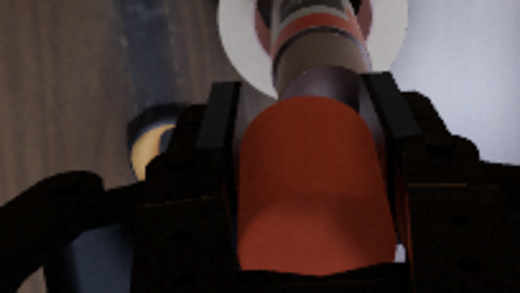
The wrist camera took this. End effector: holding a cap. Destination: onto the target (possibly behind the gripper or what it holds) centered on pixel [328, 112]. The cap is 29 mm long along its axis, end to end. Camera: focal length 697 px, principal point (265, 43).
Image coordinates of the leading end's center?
(307, 152)
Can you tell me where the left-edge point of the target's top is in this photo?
(278, 118)
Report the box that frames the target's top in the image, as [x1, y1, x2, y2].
[277, 65, 379, 157]
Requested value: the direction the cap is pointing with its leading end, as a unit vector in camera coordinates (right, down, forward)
[0.00, -0.44, 0.90]
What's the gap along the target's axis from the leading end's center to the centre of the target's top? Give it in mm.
25 mm
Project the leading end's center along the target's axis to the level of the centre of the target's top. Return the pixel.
(302, 102)
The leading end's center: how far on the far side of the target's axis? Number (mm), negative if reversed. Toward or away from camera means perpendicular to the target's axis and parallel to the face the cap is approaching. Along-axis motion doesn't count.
-4
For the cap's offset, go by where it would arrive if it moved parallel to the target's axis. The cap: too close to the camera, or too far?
Too close
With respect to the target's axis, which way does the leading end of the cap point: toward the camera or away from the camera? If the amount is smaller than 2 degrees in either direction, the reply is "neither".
toward
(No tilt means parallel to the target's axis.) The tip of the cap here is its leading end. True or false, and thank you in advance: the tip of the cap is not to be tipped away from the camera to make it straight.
False
